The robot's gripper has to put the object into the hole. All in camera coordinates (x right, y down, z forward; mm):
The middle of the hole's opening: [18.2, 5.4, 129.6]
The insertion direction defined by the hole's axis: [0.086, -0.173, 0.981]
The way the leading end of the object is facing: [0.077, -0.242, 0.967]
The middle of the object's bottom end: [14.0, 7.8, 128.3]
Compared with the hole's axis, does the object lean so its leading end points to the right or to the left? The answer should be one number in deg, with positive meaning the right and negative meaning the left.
0

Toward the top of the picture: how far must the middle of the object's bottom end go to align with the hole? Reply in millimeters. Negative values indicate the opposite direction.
2.2

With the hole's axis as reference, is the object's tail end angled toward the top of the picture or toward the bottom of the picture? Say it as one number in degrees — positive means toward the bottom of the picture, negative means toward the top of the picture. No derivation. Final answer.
4

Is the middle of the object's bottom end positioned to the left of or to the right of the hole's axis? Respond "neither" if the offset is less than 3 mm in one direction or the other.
Left
